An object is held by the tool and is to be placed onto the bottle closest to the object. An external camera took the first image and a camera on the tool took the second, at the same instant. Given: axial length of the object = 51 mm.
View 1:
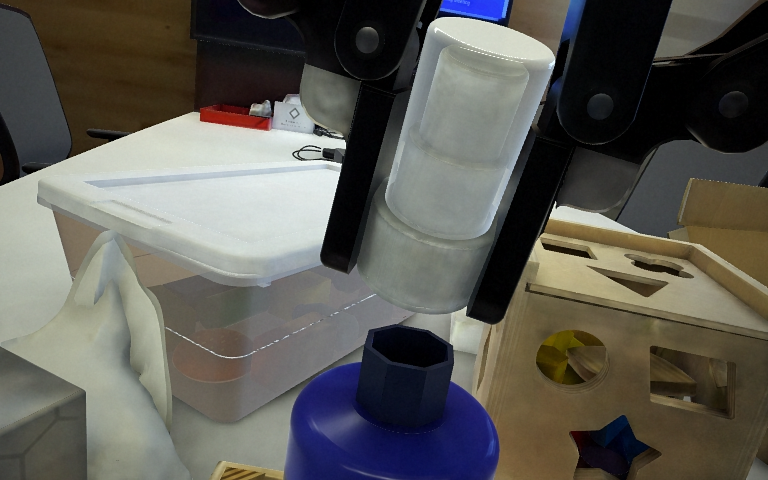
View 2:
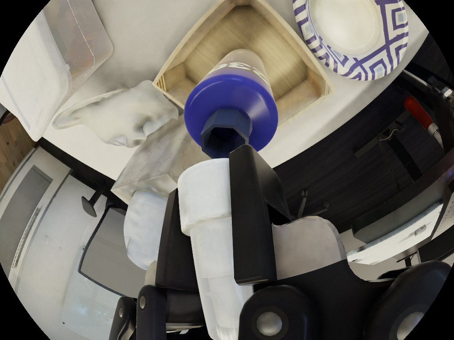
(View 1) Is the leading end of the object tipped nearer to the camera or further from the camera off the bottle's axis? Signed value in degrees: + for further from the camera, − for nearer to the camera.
20
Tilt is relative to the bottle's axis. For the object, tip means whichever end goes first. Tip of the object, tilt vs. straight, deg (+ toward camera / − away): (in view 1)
-20°
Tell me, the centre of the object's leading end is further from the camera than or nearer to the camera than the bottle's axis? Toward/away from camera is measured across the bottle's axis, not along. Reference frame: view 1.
Nearer
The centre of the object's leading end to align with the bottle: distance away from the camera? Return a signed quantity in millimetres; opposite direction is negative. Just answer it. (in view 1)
1.1
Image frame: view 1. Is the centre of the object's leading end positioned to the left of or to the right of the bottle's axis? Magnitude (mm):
1.3 mm left
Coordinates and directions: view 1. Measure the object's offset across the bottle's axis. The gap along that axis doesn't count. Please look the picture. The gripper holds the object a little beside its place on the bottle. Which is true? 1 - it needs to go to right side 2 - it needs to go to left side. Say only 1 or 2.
1
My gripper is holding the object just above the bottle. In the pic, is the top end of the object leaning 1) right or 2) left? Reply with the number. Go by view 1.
1
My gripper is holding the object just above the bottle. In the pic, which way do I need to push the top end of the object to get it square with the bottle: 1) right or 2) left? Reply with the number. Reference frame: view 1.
2
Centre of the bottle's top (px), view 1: [409, 345]
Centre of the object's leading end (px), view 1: [417, 269]
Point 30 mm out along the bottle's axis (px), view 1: [432, 222]
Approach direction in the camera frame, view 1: [-0.15, 0.95, 0.28]
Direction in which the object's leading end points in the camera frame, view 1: [-0.21, 0.78, 0.59]
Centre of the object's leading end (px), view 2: [216, 181]
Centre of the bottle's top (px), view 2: [224, 145]
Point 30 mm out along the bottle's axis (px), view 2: [210, 205]
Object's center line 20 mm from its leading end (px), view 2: [226, 236]
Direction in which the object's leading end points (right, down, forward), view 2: [-0.19, -0.82, 0.54]
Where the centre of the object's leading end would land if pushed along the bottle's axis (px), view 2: [223, 148]
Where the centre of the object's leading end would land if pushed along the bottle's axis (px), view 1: [403, 346]
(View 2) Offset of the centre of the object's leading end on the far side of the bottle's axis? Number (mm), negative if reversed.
1.7
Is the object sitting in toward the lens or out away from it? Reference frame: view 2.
out
